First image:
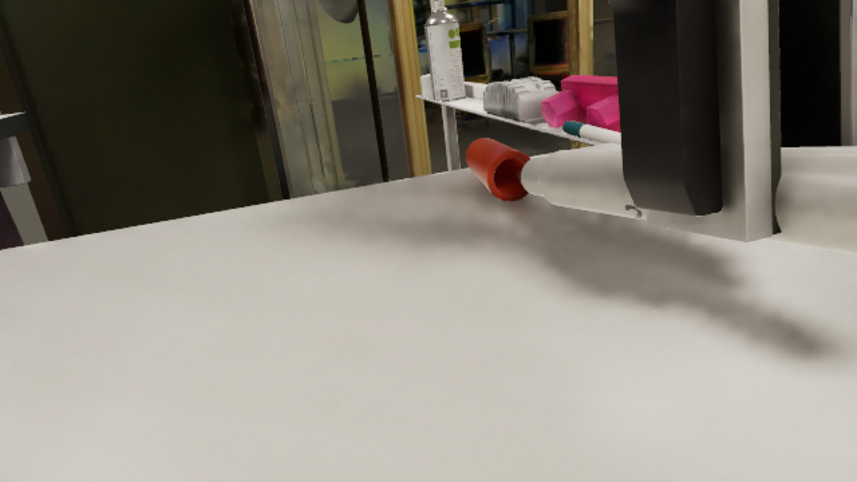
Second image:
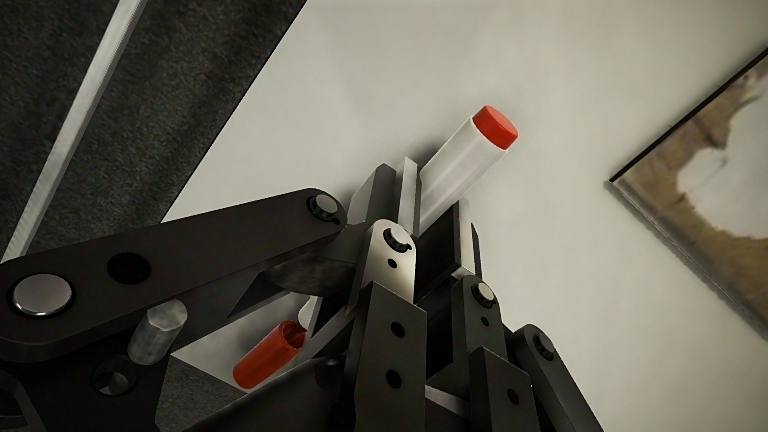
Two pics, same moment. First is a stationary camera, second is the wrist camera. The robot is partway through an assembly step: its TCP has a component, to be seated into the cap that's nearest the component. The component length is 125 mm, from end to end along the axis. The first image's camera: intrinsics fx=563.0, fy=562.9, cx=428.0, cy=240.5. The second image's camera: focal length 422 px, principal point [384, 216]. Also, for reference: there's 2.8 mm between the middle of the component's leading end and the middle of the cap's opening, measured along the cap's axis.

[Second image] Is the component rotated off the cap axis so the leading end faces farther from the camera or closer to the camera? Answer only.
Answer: Farther
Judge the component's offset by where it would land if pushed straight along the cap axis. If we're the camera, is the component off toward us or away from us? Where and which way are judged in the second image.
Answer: toward us
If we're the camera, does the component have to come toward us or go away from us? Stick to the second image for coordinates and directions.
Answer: away from us
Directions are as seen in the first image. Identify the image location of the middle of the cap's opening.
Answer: [512, 177]
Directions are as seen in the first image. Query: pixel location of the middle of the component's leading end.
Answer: [518, 174]
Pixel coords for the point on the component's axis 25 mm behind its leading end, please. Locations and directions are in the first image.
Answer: [560, 177]
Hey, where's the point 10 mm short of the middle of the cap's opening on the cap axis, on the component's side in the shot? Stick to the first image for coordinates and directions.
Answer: [522, 184]
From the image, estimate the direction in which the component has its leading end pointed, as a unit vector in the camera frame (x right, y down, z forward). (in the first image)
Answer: [-0.31, -0.15, 0.94]
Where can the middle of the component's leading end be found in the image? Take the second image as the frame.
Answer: [296, 333]
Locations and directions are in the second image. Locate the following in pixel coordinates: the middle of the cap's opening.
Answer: [294, 335]
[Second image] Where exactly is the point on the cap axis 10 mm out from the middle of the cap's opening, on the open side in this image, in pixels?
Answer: [309, 323]
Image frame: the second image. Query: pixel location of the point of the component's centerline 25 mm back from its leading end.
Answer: [324, 303]
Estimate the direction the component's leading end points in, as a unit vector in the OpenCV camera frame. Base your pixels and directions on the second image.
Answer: [-0.58, 0.63, 0.52]
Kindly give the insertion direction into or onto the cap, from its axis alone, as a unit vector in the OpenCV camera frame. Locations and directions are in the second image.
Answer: [-0.71, 0.61, 0.34]
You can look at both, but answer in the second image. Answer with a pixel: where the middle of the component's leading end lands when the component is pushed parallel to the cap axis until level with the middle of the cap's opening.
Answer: [291, 336]
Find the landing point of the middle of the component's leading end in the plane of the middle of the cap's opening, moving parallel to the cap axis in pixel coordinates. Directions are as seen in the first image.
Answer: [515, 172]
